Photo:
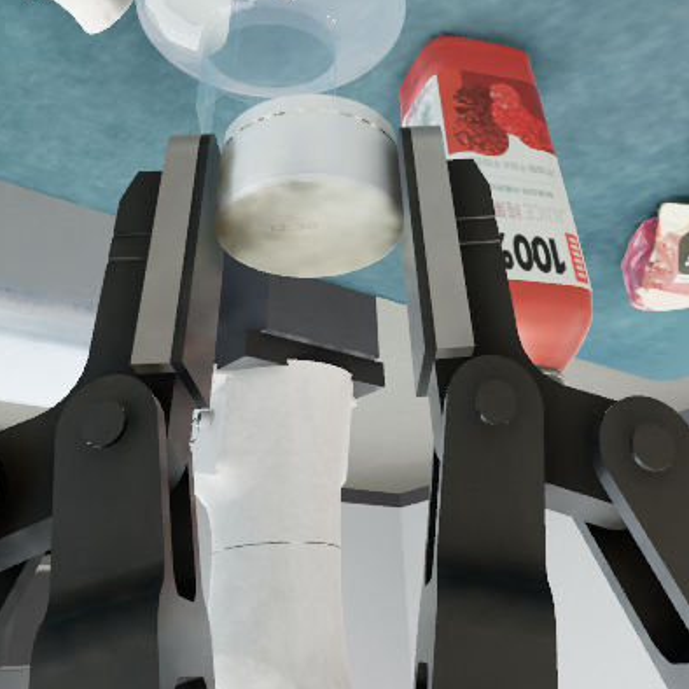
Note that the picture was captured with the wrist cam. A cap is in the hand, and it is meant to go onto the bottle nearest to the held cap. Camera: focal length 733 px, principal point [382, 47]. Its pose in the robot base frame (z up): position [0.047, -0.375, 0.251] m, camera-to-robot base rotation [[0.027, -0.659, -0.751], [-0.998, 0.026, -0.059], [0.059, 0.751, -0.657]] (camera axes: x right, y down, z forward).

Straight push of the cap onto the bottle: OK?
Not yet. Tilt the cap's rear end 2.8° to the far side, pivoting on its leading end. Shift the cap 8 mm left and 2 mm to the near side. Then push it straight on.
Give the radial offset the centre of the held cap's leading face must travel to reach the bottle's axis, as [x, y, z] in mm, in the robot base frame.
[2.7, 7.7, 0.0]
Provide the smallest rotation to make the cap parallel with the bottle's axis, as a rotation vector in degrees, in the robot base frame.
[0, -3, 0]
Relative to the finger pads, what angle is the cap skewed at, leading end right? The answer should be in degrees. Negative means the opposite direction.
0.2
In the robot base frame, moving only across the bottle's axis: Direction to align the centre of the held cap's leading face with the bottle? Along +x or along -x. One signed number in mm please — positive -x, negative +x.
-3
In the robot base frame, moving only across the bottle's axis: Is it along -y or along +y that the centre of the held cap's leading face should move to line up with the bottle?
+y
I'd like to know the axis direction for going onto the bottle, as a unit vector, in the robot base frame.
[0.00, 0.00, -1.00]
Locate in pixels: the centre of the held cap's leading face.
[311, 148]
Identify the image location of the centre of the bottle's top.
[268, 122]
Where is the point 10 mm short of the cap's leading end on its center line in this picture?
[310, 196]
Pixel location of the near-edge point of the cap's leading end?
[315, 92]
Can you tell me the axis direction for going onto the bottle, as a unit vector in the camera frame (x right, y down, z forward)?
[-0.06, -0.75, 0.66]
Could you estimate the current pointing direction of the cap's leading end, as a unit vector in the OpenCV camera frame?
[-0.06, -0.72, 0.69]
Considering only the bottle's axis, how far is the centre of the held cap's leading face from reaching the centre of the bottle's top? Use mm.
4 mm
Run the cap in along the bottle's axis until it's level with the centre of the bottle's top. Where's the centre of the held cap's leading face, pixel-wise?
[311, 129]
